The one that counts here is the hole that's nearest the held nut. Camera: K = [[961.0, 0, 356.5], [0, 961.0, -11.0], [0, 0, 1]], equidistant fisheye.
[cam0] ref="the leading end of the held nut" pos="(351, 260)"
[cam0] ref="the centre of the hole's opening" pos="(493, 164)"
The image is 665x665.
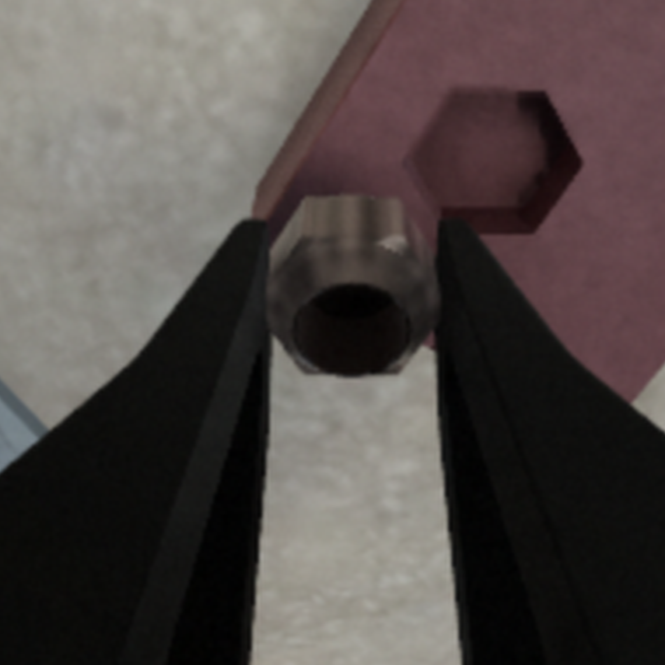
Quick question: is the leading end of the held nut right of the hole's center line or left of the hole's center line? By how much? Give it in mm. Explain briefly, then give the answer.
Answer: Leading end at (351, 260), hole at (493, 164)
Gap along the axis ≈ 23.8 mm
Pushed straight in, it lands at (351, 181)
Its miss has a component of 143.0 px left
Scale that way ≈ 6.87 px/mm
Offset = 143.0 / 6.87 = 20.8 mm
Final answer: left, 20.8 mm
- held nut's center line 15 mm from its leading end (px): (351, 329)
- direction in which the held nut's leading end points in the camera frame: [-0.01, -0.25, 0.97]
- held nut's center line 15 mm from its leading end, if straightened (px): (350, 326)
